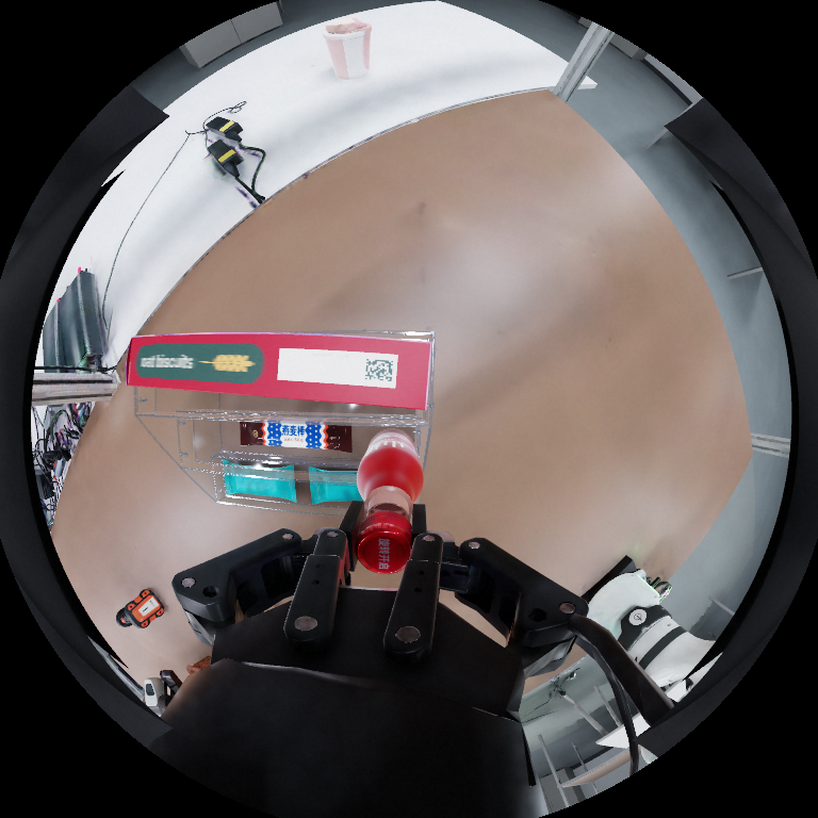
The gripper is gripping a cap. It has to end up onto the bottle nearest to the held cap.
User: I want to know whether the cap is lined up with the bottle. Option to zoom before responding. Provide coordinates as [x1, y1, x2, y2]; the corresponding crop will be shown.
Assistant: [330, 480, 440, 590]
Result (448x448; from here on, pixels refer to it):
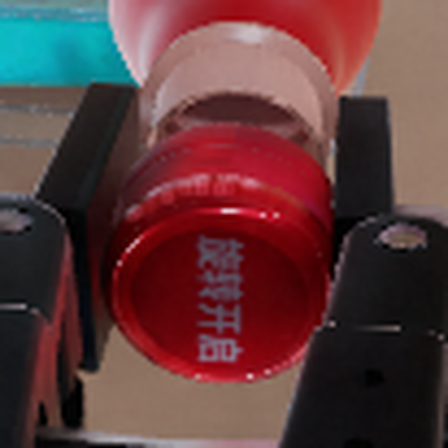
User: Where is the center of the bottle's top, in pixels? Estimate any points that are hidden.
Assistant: [234, 170]
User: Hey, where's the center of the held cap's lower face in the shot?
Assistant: [230, 217]
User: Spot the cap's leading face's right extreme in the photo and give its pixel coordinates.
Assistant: [341, 226]
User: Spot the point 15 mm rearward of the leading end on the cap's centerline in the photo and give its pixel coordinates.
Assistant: [222, 281]
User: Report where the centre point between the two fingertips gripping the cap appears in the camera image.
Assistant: [238, 162]
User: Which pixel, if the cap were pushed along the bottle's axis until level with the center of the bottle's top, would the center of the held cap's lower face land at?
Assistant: [231, 200]
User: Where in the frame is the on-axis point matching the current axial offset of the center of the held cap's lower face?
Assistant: [233, 186]
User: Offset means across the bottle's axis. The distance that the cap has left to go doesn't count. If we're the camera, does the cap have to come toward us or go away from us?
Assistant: toward us
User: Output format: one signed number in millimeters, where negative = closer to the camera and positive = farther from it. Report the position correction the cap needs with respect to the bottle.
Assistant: -4.4
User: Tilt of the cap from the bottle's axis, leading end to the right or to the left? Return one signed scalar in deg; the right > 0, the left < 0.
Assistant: 1
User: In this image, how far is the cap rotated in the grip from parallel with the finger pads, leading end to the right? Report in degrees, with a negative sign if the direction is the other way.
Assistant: -1
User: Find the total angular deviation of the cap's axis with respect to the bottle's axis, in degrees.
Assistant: 3 degrees
